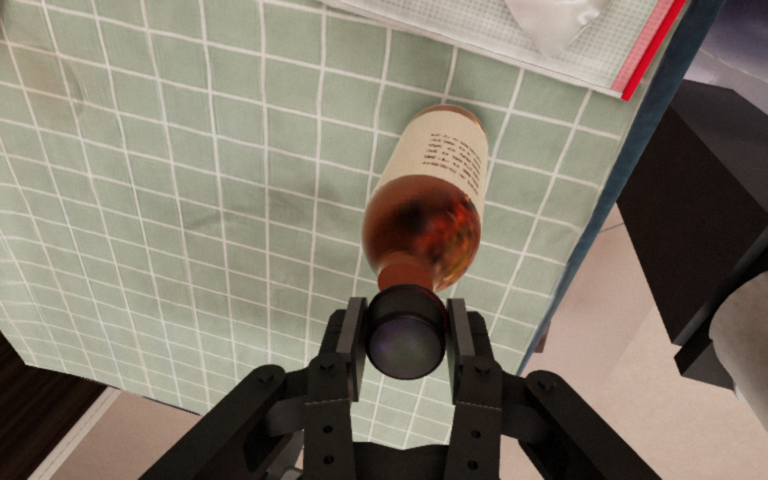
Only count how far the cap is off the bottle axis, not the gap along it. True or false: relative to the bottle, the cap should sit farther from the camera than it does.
True

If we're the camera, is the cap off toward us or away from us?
toward us

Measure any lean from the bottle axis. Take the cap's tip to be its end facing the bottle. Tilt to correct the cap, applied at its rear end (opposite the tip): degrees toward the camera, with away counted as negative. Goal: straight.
-14°

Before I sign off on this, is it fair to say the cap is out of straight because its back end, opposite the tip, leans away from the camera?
No

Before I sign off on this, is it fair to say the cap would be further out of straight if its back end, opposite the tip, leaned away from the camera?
No

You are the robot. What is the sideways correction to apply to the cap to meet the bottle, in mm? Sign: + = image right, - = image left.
-5 mm

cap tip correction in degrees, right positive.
5

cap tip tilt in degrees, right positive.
-5

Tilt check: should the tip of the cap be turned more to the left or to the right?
right
